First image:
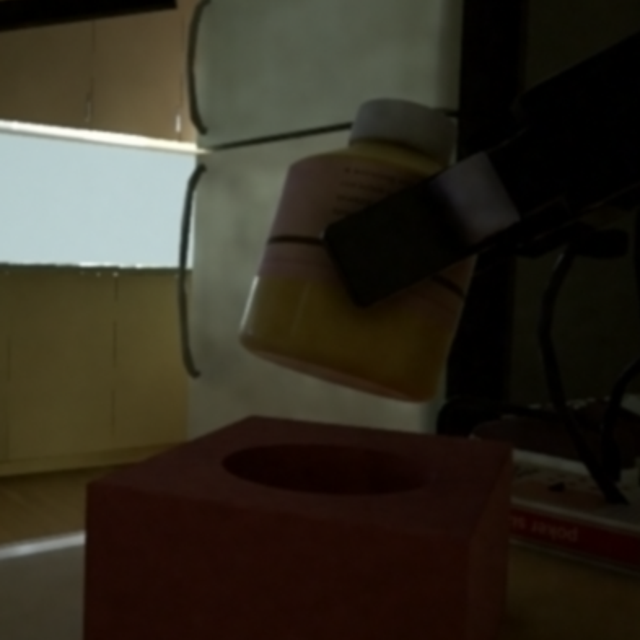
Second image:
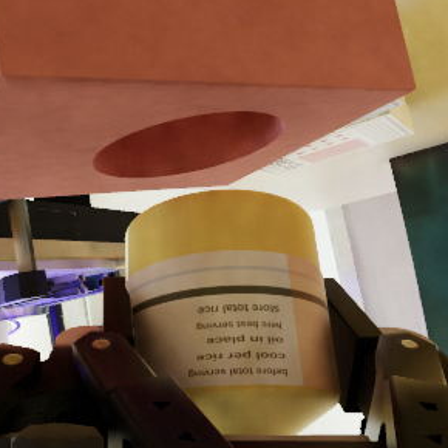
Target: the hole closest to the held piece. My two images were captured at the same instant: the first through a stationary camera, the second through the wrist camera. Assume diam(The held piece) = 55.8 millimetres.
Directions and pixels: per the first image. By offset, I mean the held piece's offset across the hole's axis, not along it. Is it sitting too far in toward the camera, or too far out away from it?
Too far in toward the camera
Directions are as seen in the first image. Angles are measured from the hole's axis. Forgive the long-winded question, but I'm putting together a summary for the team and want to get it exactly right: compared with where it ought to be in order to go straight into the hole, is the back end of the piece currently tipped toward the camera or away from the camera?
Away
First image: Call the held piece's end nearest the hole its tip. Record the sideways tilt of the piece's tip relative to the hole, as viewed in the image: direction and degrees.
Left, 14°
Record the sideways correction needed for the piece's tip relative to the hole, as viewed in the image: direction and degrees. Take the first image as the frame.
Right, 14°
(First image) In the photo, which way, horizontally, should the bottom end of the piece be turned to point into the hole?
Right
